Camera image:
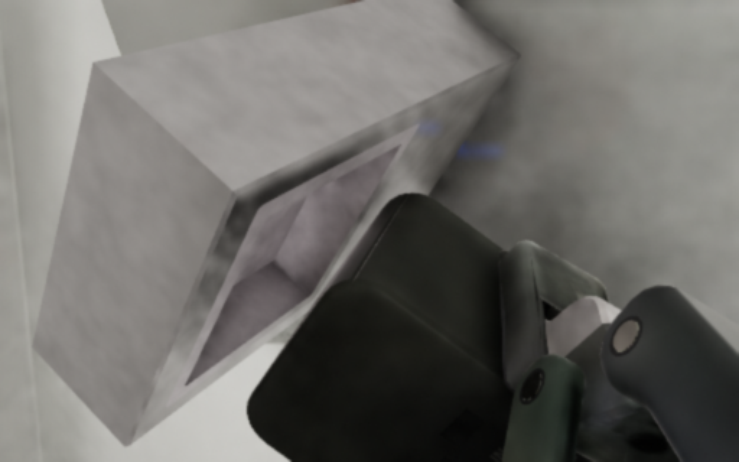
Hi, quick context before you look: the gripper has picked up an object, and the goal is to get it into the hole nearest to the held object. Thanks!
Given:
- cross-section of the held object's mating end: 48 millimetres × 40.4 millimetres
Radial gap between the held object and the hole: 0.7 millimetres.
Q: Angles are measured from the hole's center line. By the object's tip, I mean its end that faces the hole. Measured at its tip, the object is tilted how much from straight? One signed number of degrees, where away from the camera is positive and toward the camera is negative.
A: -12°

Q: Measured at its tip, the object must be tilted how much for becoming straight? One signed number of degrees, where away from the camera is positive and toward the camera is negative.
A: +12°
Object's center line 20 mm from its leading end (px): (398,348)

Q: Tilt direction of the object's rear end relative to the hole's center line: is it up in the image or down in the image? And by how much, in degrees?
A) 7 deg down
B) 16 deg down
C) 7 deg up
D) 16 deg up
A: C

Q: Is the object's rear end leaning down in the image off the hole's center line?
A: No
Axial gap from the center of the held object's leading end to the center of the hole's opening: 6.0 mm
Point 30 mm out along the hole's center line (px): (406,369)
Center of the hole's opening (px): (293,264)
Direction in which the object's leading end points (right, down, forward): [-0.81, -0.59, -0.02]
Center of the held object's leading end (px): (321,292)

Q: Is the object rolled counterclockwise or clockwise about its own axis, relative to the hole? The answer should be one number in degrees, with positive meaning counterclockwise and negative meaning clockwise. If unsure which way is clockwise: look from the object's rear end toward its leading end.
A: -8

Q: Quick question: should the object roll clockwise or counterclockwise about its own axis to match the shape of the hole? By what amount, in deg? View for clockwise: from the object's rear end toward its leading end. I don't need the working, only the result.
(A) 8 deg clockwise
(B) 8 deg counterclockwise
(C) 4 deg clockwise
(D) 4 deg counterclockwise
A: B
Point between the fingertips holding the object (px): (474,353)

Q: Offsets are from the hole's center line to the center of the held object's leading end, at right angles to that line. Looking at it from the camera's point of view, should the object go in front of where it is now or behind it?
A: front
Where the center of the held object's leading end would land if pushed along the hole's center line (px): (300,273)
